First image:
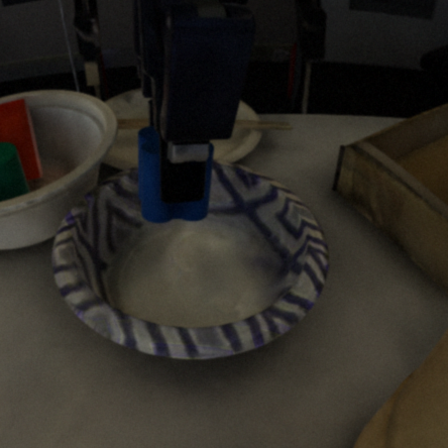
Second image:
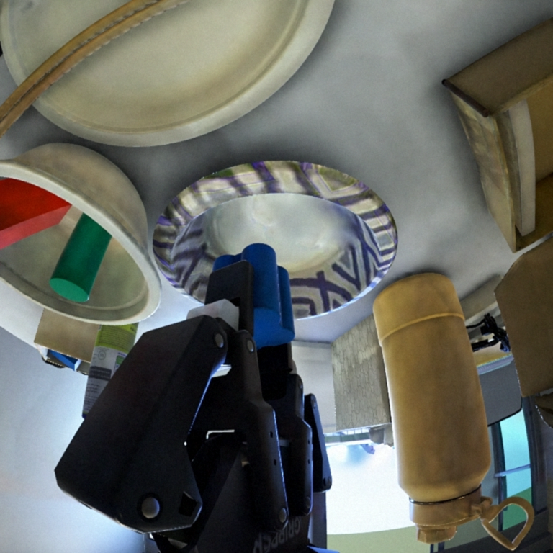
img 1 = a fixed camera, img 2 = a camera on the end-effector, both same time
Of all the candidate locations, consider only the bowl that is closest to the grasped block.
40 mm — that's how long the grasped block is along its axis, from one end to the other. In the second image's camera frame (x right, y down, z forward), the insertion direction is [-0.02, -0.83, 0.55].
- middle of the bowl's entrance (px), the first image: (190, 230)
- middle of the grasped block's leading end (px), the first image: (172, 203)
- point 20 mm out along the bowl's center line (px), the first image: (190, 201)
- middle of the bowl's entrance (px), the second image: (275, 275)
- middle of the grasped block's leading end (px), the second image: (251, 271)
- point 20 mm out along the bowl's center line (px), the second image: (275, 304)
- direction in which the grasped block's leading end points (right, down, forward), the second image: [-0.05, -0.75, 0.66]
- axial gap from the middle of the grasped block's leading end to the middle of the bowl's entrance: 5.3 mm
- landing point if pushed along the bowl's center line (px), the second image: (251, 263)
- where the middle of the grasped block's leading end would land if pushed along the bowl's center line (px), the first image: (172, 211)
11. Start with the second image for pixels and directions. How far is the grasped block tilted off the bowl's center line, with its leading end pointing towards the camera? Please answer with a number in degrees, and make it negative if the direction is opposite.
-8
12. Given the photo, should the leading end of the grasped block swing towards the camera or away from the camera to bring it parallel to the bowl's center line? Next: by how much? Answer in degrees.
towards, 8°
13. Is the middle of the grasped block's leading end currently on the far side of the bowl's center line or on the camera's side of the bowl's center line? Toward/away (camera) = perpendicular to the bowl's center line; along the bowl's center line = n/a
camera's side
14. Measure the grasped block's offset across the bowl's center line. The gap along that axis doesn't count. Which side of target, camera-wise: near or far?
Near.
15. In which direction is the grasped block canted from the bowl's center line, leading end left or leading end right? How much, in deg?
left, 1°
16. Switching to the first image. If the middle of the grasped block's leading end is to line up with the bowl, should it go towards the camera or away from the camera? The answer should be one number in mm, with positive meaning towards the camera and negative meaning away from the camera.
15.7
